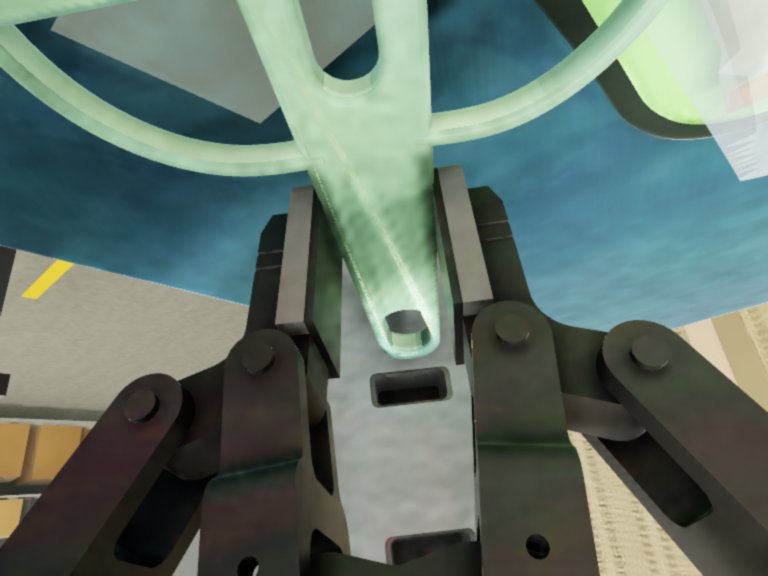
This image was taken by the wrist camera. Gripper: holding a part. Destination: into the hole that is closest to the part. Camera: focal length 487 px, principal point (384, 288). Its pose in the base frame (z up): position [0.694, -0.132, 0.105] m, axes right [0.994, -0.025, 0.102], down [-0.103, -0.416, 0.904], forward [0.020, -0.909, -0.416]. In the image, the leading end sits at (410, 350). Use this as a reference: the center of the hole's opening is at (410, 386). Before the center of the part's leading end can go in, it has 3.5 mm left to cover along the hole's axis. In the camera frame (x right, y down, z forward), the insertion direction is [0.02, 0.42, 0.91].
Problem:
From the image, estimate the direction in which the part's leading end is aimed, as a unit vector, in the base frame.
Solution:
[0.08, -0.97, 0.23]
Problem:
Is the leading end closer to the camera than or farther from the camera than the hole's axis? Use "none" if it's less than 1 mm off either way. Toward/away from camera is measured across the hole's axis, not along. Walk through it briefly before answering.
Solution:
Leading end at (410, 350), hole at (410, 386)
Gap along the axis ≈ 3.5 mm
Pushed straight in, it lands at (410, 353)
Its miss has a component of 32.8 px farther from the camera
Scale that way ≈ 3.05 px/mm
Offset = 32.8 / 3.05 = 10.8 mm
Answer: Farther
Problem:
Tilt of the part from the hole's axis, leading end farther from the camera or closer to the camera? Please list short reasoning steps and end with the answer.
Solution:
Leading end at (410, 350)
50 mm back along its center line: (393, 244)
If it were straight, that would be at (416, 284)
The difference has a component of 39.9 px farther from the camera
At about 3.84 px/mm, that's 39.9 / 3.84 = 10.4 mm
Its rear end leans asin(10.4 / 50) = 12° that way, so its leading end points closer to the camera
Answer: Closer
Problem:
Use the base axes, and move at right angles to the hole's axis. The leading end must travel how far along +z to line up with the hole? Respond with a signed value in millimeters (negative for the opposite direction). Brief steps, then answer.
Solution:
Move right ≈ 1.1 mm, along [0.98, 0.00, 0.22]
Move farther from the camera ≈ -10.8 mm, along [0.22, 0.00, -0.98]
z: 1.1 × 0.22 + -10.8 × -0.98 = 10.8 mm
Answer: +10.8
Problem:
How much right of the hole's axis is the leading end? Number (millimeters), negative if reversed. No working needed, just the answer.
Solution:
-1.1
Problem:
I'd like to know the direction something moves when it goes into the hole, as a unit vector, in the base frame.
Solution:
[0.00, -1.00, 0.00]
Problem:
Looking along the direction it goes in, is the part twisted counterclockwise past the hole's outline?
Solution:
No.
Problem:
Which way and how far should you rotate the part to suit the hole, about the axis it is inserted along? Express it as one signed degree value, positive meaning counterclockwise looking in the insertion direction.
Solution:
+2°
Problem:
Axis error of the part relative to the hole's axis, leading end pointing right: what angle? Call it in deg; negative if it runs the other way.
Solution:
+7
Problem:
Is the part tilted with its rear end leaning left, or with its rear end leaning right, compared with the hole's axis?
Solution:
Left
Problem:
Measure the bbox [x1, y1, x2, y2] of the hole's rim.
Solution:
[374, 368, 448, 405]
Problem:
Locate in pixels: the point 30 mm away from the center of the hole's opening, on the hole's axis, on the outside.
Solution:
(413, 360)
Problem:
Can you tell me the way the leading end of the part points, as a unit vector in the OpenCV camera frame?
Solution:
[0.13, 0.60, 0.79]
